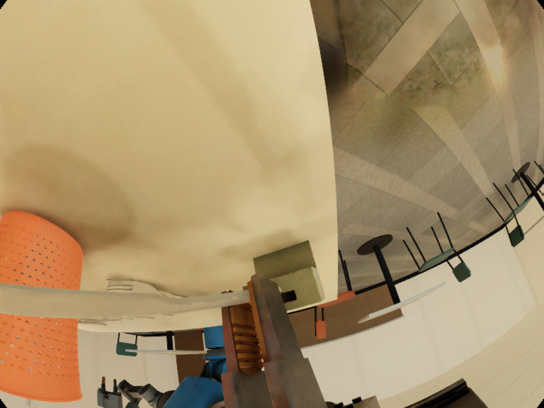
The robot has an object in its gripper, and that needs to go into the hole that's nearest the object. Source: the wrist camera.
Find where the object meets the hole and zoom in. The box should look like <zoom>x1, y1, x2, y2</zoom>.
<zoom>240, 240, 340, 340</zoom>
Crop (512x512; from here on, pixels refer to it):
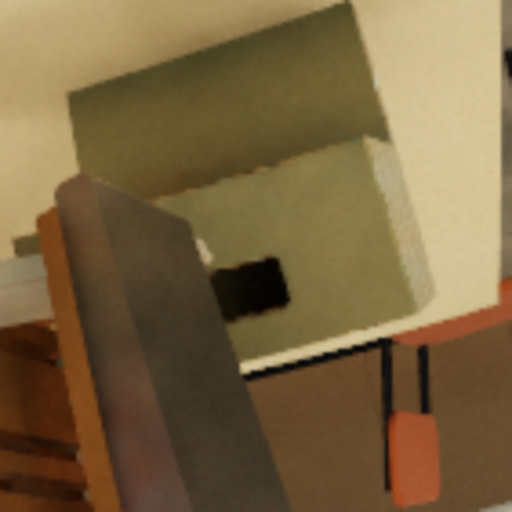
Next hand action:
Tilt the object's rear end 11° right and 3° up in the image, pivoting on its leading end. Turn it 18° clockwise, as seen from its rear end. Move the object 0.51 cm down in the image. Then guide it straight in.
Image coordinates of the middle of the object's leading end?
[198, 257]
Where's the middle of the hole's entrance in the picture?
[227, 295]
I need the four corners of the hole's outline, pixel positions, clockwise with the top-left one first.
[164, 283], [277, 252], [292, 306], [179, 336]
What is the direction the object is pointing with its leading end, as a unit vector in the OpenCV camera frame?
[0.47, 0.24, 0.85]
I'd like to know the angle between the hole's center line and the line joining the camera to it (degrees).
15°
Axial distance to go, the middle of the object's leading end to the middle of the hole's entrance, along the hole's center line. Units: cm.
Unclear when looking along the axis: probably 0.60 to 2.20 cm. A side view would settle it.
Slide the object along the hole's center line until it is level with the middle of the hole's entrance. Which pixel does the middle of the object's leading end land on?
[219, 254]
